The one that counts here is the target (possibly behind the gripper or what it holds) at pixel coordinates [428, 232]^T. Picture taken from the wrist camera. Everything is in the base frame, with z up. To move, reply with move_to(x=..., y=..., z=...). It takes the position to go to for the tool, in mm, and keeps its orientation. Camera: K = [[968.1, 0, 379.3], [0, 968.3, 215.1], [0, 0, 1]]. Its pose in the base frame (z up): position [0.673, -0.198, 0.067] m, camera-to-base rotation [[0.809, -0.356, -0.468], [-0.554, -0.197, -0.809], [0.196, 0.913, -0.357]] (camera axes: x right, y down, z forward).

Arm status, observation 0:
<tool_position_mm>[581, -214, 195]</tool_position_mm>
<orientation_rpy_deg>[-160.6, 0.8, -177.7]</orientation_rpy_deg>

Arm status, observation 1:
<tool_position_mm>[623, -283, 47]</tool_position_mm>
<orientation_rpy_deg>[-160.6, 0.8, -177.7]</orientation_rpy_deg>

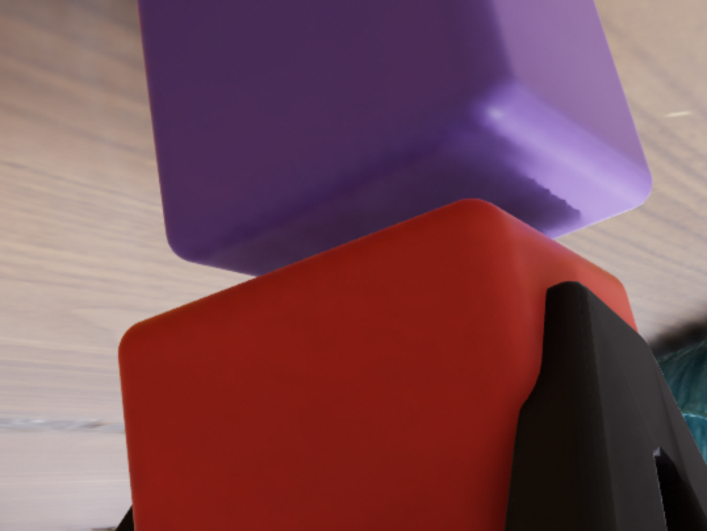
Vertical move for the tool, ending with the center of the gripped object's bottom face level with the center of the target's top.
move_to(x=623, y=-283, z=41)
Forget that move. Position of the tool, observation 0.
[581, -214, 195]
